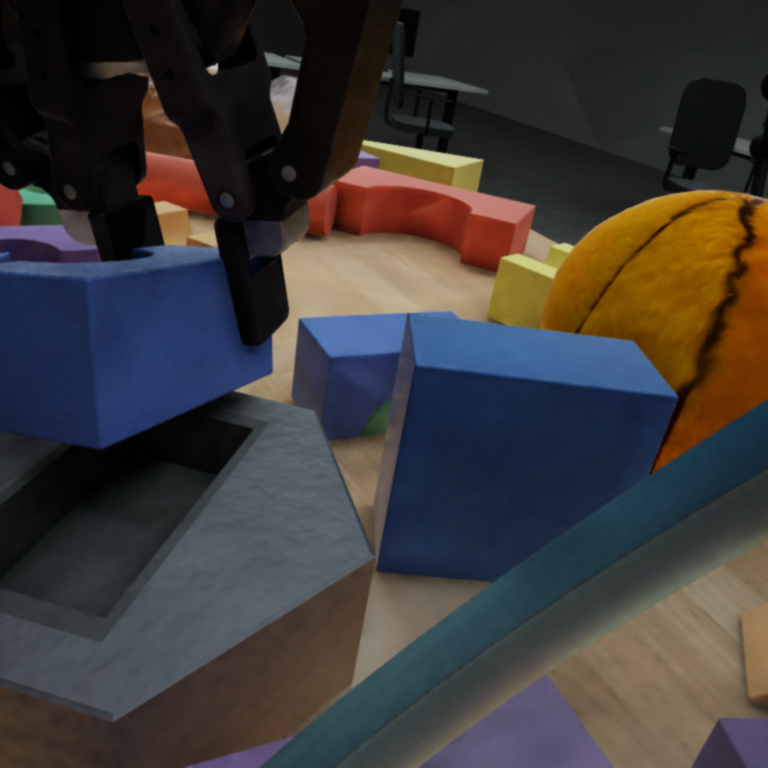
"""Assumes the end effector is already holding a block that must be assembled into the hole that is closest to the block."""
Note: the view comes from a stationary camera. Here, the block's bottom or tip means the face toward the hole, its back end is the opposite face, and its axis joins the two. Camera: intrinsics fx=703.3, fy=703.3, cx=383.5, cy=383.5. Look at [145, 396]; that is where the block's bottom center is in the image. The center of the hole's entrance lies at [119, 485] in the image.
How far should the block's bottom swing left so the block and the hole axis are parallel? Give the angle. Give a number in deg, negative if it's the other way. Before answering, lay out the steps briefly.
Bottom at [145, 396]
30 mm back along its center line: [137, 286]
If it were straight, that would be at [143, 294]
The difference has a component of 5.6 px left
At about 4.12 px/mm, that's 5.6 / 4.12 = 1.4 mm
Its back end leans asin(1.4 / 30) = 3° that way, so its bottom points right
So: 3
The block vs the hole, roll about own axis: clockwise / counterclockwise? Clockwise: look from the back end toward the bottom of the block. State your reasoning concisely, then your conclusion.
Across its bottom, its midline runs from [90, 388] to [203, 405]
Matched to the hole, that would run from [83, 391] to [209, 402]
So it's rolled about 9° clockwise
So: Clockwise
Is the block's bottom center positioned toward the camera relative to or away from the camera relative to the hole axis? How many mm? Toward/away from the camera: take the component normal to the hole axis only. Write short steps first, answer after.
Bottom at [145, 396], hole at [119, 485]
Gap along the axis ≈ 10.0 mm
Pushed straight in, it lands at [145, 428]
Its miss has a component of 55.7 px away from the camera
Scale that way ≈ 2.18 px/mm
Offset = 55.7 / 2.18 = 25.6 mm
So: Away, 25.6 mm
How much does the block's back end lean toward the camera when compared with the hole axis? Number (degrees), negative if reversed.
-14
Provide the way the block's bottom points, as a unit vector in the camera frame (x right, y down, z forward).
[-0.02, 0.96, 0.27]
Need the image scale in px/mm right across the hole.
4.3
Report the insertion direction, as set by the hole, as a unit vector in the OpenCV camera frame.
[-0.15, 0.87, 0.47]
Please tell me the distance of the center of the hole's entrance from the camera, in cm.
18.7 cm
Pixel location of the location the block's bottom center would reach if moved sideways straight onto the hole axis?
[118, 451]
